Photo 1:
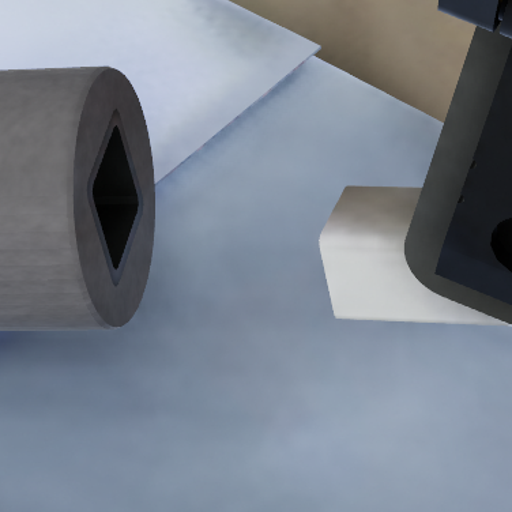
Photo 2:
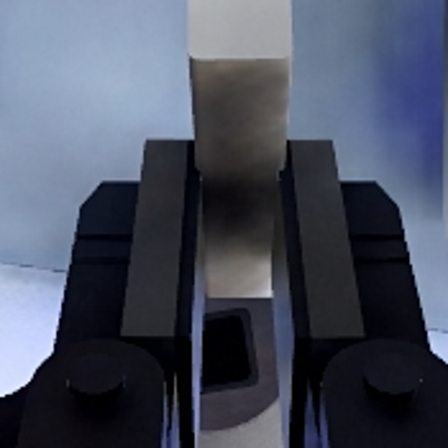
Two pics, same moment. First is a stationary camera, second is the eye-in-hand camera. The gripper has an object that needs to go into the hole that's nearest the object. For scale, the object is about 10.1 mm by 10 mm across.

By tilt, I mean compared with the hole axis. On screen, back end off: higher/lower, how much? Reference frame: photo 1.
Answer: Lower, 3°

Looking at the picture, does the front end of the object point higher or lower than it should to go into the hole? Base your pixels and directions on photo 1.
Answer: higher

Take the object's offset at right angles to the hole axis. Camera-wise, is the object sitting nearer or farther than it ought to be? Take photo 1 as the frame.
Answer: nearer

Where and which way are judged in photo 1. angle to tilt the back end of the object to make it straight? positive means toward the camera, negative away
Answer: -6°

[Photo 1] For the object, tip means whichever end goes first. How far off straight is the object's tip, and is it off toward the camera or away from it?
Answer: 6°, away from the camera

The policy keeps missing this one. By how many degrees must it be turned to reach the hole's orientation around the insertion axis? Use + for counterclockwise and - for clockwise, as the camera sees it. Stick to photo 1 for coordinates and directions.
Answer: 6°

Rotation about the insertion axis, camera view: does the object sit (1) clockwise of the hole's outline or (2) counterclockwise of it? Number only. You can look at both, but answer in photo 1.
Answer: 1
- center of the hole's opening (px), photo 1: (116, 197)
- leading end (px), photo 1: (341, 251)
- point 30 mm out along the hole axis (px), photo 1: (399, 190)
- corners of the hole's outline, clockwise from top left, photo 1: (116, 120), (140, 204), (115, 274), (90, 190)
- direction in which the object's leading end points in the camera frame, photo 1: [-0.93, -0.01, 0.38]
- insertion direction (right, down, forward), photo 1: [-0.96, 0.03, 0.27]
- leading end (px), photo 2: (240, 265)
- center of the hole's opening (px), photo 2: (211, 351)
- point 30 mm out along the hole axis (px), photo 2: (181, 266)
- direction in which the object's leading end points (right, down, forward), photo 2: [0.01, 0.43, 0.90]
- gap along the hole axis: 25 mm
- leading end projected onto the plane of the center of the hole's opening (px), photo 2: (258, 337)
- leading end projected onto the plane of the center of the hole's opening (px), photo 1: (101, 255)
